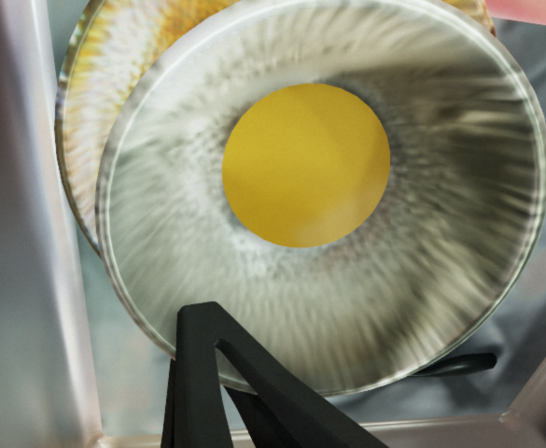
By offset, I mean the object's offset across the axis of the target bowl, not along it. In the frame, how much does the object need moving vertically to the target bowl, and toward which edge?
2 mm, toward the top edge
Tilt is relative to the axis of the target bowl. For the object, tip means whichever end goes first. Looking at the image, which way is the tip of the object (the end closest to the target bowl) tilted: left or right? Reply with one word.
right
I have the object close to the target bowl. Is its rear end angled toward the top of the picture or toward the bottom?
Top
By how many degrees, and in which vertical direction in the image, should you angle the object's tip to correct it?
4° up
